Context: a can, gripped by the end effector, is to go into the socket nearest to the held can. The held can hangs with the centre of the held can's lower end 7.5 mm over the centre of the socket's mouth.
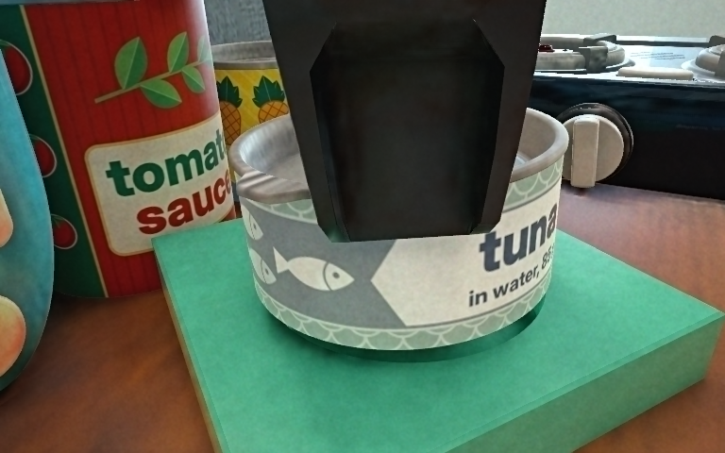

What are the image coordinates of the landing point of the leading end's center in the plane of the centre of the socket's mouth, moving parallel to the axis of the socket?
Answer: (399, 286)

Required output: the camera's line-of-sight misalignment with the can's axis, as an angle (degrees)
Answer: 61°

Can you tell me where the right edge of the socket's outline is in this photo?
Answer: (542, 273)

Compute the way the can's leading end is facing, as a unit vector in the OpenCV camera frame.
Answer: [0.07, 0.90, 0.43]

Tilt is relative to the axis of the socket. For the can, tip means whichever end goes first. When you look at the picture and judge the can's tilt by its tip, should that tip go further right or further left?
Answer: The tip should go further left.

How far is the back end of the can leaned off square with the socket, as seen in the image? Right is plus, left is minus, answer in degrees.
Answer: -2°

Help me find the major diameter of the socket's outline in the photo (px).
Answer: 280 px

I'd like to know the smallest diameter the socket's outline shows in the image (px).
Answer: 149 px

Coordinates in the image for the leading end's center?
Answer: (399, 259)

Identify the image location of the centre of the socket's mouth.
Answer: (402, 270)

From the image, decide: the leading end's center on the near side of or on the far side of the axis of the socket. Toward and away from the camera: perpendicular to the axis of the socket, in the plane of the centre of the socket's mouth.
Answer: Near side

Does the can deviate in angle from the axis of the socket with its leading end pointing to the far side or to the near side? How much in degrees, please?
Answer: Near side, 1°
